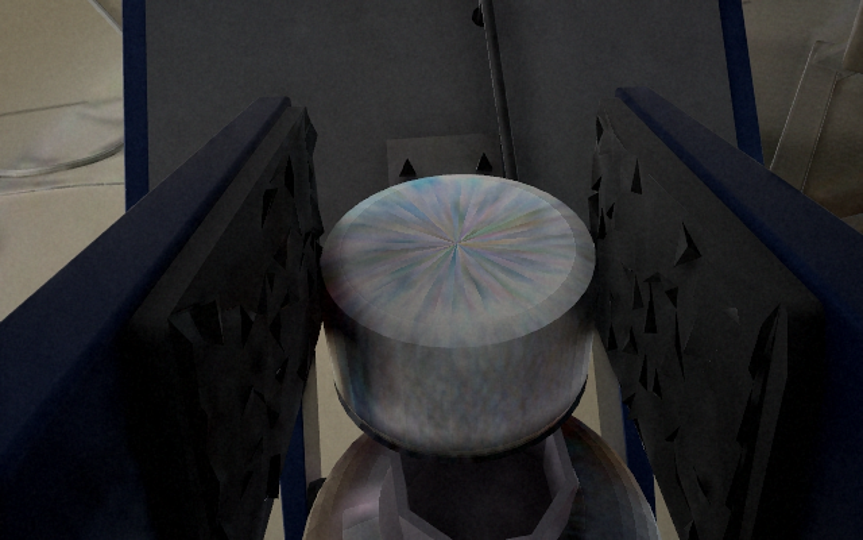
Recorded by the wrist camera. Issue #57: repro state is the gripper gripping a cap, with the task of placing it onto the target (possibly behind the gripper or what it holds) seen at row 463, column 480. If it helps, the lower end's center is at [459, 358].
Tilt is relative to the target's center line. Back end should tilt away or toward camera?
toward

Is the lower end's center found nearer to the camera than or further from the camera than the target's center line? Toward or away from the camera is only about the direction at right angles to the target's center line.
further
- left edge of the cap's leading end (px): [334, 359]
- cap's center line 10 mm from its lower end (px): [457, 299]

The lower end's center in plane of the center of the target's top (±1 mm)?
no
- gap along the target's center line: 1.81 cm
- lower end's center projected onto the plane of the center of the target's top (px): [461, 424]
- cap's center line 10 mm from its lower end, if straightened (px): [458, 312]
